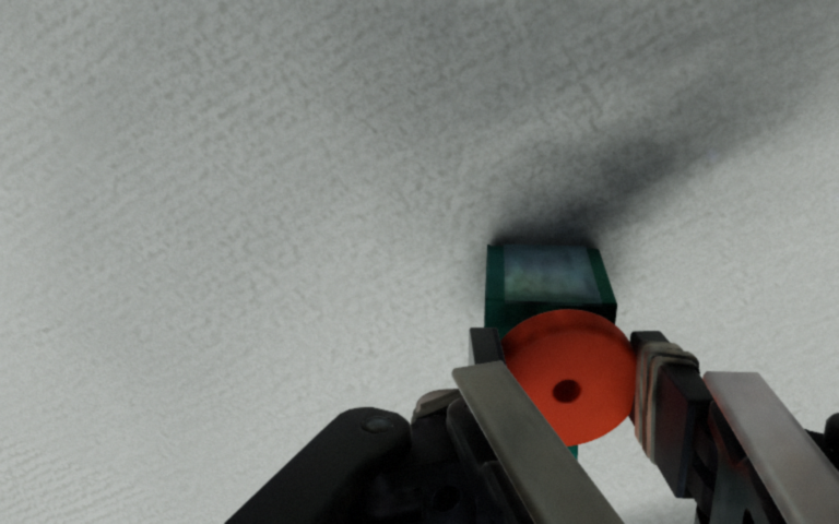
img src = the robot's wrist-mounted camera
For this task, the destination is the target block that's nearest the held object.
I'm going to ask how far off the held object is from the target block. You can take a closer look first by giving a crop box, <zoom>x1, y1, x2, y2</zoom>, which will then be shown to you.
<zoom>380, 210, 660, 490</zoom>
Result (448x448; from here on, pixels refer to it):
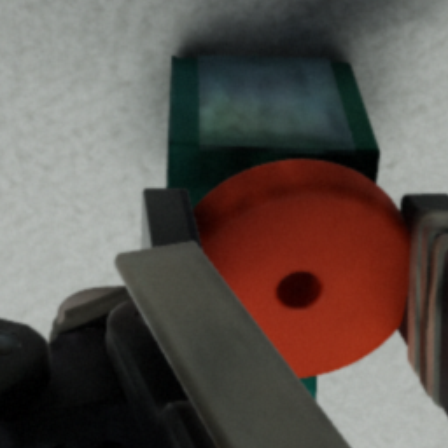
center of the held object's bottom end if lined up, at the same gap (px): [275, 267]
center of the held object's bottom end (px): [287, 254]
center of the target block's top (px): [269, 214]
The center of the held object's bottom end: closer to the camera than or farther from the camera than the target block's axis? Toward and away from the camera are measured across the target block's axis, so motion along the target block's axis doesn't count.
closer
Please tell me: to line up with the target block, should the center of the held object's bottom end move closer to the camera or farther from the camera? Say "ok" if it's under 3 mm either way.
ok
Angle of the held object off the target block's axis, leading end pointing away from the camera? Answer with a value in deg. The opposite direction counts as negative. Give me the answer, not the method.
-4
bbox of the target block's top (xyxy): [166, 143, 380, 283]
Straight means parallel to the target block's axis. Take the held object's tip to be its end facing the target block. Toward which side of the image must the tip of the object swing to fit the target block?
Right
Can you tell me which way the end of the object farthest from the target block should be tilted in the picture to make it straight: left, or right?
Left
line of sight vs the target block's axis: 31°
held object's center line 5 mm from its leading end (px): [294, 273]
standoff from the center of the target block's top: 16.1 mm
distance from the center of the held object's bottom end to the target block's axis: 3.0 mm
